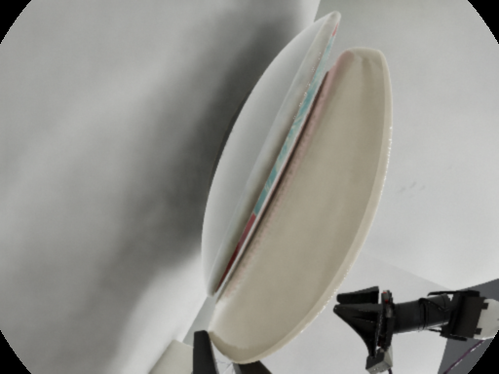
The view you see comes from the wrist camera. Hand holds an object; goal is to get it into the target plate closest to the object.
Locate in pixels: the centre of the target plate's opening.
(282, 158)
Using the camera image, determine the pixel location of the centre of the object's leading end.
(272, 188)
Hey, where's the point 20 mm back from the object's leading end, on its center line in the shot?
(298, 201)
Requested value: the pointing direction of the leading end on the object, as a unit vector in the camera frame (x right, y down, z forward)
[-0.89, -0.43, 0.11]
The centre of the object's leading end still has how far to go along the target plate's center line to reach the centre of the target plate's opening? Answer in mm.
2.9 mm
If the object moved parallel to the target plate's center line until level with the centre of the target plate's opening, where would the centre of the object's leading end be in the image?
(269, 186)
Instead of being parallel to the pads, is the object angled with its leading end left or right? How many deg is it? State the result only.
Left, 51.5°
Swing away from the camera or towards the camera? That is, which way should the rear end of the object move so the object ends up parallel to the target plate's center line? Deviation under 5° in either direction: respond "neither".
neither
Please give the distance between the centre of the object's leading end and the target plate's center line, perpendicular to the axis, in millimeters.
29.6 mm
